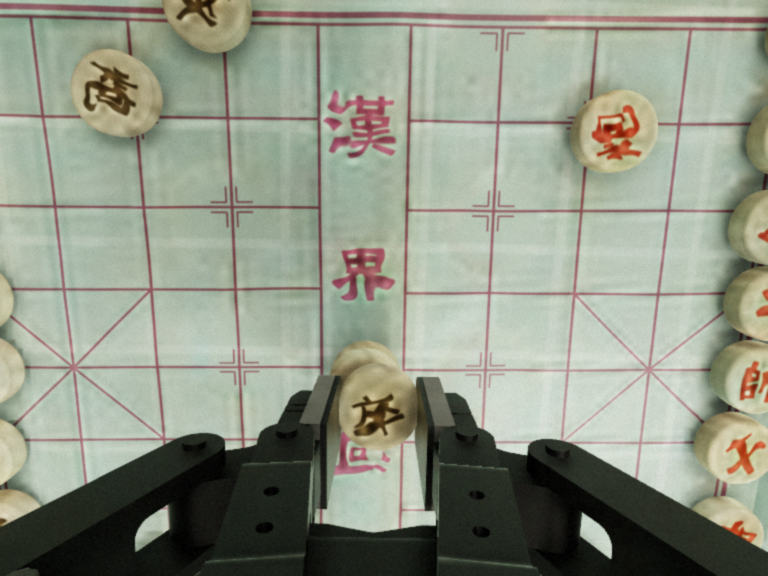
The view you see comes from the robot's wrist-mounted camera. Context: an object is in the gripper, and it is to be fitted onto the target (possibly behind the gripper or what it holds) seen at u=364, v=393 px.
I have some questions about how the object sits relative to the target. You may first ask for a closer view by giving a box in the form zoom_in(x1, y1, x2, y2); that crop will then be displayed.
zoom_in(300, 270, 490, 460)
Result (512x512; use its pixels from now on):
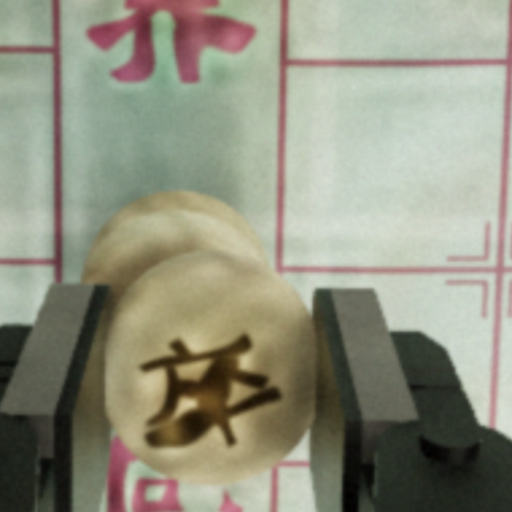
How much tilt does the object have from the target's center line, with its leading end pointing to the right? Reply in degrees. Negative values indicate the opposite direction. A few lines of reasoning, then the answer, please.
Leading end at (211, 353)
10 mm back along its center line: (211, 378)
If it were straight, that would be at (211, 391)
The difference has a component of 1.0 px to the left
At about 9.1 px/mm, that's 1.0 / 9.1 = 0.1 mm
Its back end leans asin(0.1 / 10) = 1° that way, so its leading end points to the right
Final answer: 1
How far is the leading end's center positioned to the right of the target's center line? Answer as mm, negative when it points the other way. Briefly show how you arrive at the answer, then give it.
Leading end at (211, 353), target at (174, 332)
Gap along the axis ≈ 4.8 mm
Pushed straight on, it lands at (211, 336)
Its miss has a component of 37.3 px to the right
Scale that way ≈ 8.28 px/mm
Offset = 37.3 / 8.28 = 4.5 mm
Final answer: 4.5
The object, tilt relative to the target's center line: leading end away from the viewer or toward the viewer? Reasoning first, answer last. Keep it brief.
Leading end at (211, 353)
10 mm back along its center line: (211, 378)
If it were straight, that would be at (211, 391)
The difference has a component of 13.3 px toward the viewer
At about 8.46 px/mm, that's 13.3 / 8.46 = 1.6 mm
Its back end leans asin(1.6 / 10) = 9° that way, so its leading end points away from the viewer
Final answer: away
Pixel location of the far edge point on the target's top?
(171, 427)
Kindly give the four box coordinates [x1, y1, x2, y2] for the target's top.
[70, 236, 277, 426]
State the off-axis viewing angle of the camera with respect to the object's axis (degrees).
15 deg
